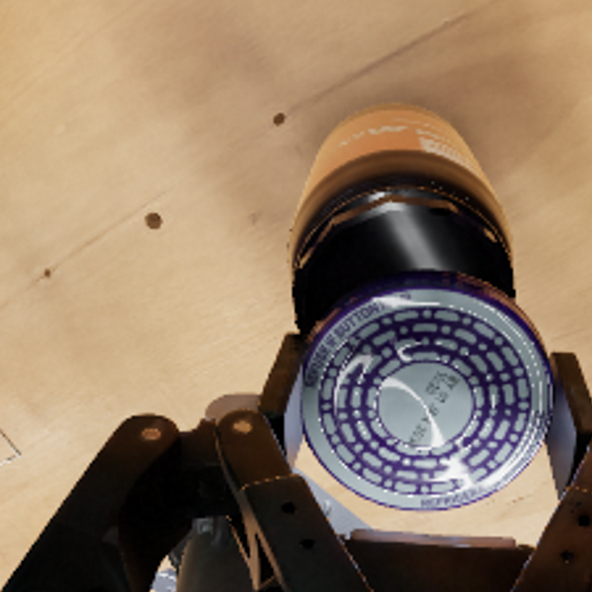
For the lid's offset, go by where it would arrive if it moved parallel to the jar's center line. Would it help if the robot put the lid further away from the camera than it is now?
No
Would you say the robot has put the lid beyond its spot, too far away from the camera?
Yes
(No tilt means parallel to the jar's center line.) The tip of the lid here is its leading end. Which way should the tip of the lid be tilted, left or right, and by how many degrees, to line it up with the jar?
Left, 2 degrees
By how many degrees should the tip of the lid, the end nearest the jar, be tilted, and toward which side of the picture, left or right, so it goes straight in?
2° to the left
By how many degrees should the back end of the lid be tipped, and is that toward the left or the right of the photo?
2°, toward the right.
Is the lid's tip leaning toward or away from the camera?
It's leaning away from the camera.
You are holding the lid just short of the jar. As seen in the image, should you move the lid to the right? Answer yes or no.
No
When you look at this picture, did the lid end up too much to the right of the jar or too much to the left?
right
